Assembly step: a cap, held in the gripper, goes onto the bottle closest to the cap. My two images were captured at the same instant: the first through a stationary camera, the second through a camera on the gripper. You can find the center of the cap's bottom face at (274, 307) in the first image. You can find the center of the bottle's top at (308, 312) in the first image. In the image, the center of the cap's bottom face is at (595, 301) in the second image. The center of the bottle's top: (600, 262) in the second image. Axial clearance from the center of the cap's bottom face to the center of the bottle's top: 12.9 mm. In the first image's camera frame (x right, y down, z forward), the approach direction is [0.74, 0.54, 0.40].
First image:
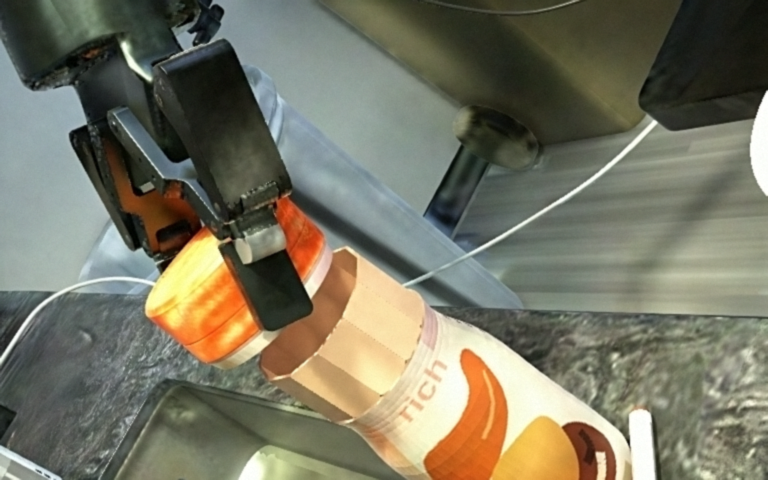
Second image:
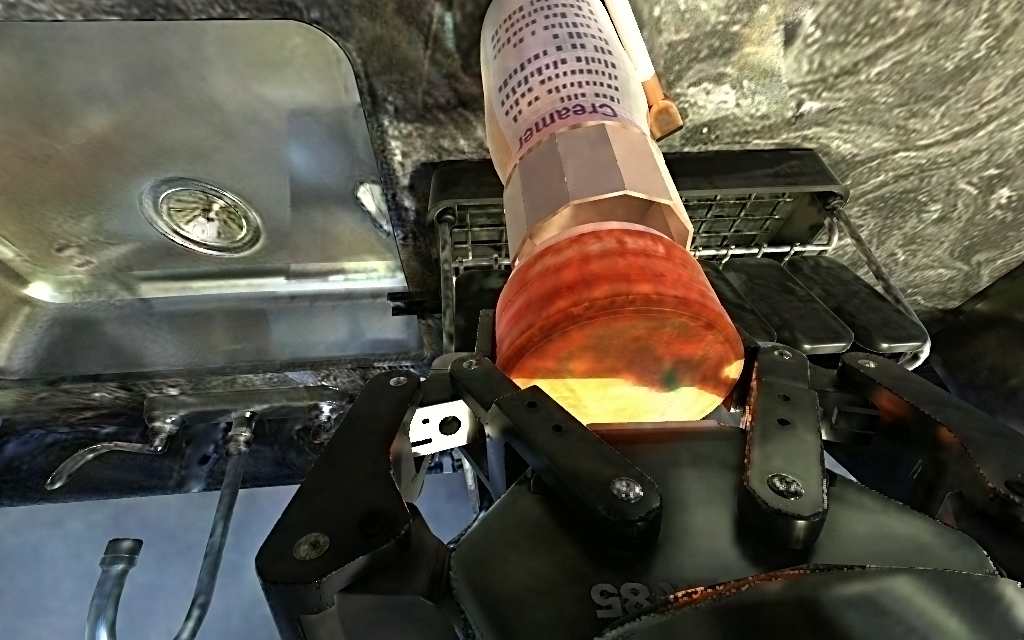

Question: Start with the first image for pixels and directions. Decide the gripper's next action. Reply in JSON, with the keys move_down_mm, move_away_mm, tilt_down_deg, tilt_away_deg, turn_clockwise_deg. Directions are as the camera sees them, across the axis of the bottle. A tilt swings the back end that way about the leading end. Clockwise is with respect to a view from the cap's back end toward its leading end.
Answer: {"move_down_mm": -6.1, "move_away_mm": -1.9, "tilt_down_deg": 9, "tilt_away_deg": -6, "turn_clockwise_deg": 0}

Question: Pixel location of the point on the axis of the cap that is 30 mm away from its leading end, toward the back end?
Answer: (221, 258)

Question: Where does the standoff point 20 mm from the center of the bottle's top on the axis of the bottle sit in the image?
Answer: (270, 286)

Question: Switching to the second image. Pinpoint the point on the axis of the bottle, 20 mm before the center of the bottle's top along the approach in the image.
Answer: (612, 307)

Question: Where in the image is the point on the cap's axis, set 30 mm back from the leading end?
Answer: (610, 368)

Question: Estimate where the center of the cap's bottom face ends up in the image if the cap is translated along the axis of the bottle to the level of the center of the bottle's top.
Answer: (589, 272)

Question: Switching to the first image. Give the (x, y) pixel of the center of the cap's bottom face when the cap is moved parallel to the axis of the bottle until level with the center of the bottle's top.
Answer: (298, 323)
